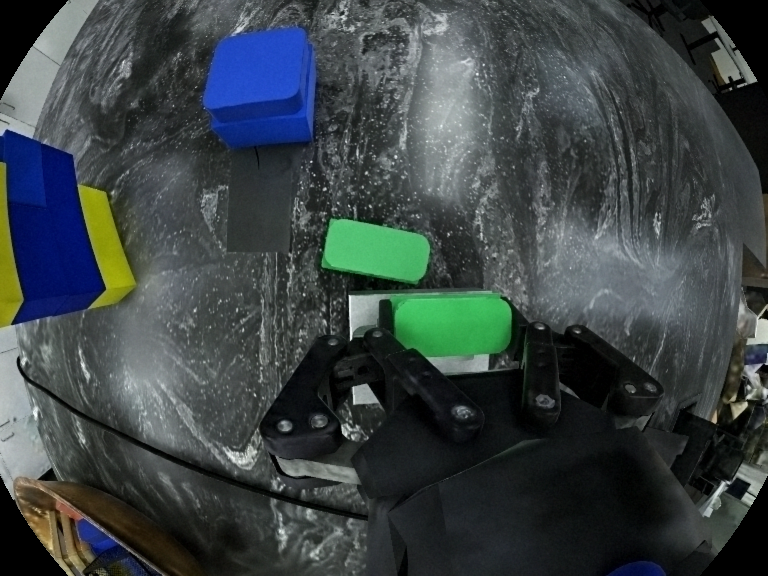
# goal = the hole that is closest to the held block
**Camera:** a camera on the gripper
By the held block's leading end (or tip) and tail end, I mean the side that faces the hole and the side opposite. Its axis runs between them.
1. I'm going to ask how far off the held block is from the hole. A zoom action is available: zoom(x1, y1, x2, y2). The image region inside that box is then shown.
zoom(330, 220, 540, 430)
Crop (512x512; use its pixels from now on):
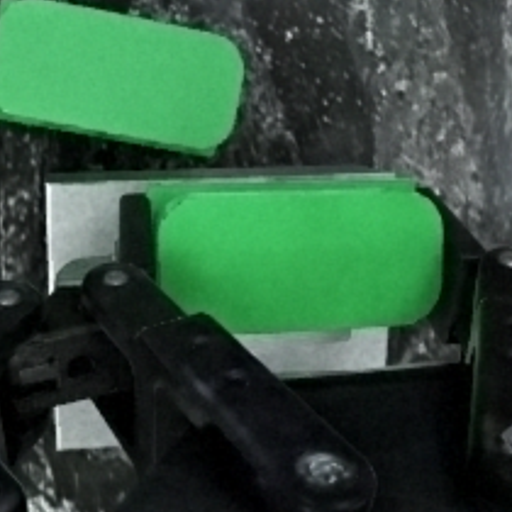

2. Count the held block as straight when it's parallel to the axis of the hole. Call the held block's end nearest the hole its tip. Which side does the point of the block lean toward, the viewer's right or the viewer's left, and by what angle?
The viewer's right, 8°

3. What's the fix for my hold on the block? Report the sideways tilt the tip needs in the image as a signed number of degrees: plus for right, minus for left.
-8°

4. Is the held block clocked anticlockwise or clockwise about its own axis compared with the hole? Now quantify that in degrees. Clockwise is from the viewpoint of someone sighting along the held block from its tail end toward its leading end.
0 degrees

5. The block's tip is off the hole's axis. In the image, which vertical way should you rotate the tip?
Up

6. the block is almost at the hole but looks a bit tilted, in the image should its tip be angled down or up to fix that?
its tip should be angled up.

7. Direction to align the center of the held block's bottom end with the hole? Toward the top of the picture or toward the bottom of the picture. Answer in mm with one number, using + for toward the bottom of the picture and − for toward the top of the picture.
14.4

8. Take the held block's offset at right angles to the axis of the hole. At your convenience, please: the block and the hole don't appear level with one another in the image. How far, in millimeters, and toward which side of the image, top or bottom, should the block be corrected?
Toward the bottom, 14.4 mm

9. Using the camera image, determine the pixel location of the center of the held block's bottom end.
[272, 243]

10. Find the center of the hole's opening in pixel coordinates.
[241, 293]

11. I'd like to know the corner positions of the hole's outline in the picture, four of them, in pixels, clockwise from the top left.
[117, 236], [356, 225], [350, 341], [120, 360]

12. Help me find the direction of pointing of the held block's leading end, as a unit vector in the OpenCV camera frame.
[0.02, 0.00, 1.00]

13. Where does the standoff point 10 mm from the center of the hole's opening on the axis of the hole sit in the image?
[252, 303]

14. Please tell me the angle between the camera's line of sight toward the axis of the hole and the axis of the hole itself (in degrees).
22 degrees

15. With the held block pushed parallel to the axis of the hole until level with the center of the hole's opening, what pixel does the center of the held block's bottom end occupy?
[263, 238]

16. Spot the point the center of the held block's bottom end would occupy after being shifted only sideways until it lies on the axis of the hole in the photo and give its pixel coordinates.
[249, 300]
